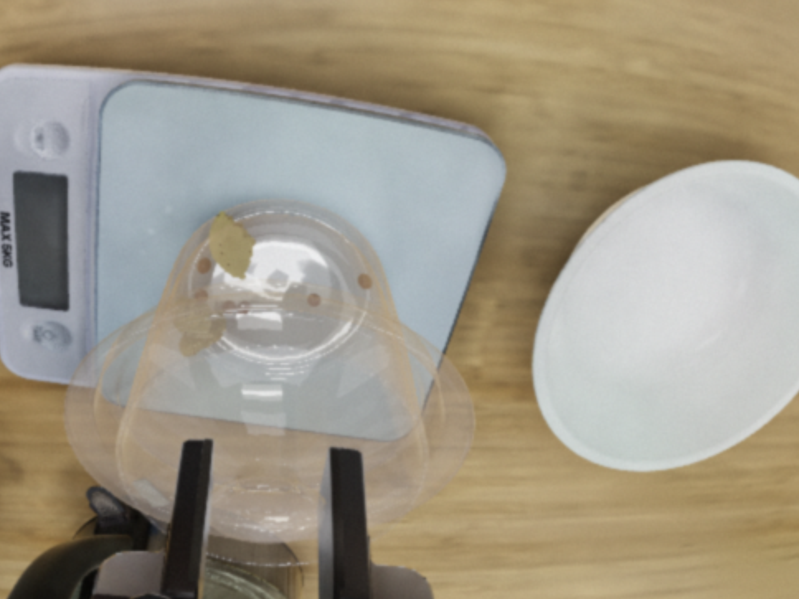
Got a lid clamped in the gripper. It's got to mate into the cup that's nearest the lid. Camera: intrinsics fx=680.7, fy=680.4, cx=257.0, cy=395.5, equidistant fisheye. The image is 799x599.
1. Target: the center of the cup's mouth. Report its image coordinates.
[271, 473]

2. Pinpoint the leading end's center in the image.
[269, 402]

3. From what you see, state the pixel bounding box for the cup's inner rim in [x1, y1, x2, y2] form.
[122, 350, 422, 563]

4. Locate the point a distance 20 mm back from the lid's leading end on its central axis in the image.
[266, 475]

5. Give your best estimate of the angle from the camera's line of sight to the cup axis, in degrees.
46.1

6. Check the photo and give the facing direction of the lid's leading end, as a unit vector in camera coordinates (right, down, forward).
[0.04, -0.79, 0.61]

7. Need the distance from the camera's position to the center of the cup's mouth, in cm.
19.1 cm

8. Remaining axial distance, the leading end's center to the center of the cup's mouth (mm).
9.5 mm

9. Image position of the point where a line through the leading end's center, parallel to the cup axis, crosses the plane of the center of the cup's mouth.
[270, 378]

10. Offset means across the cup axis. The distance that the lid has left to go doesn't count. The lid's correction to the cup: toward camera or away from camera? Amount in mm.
Away from camera, 33.9 mm.

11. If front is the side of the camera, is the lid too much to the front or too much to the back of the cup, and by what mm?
Too much to the front, 33.9 mm.

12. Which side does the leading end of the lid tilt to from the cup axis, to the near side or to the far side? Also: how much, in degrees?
12.6° to the near side

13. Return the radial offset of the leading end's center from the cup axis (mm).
33.9
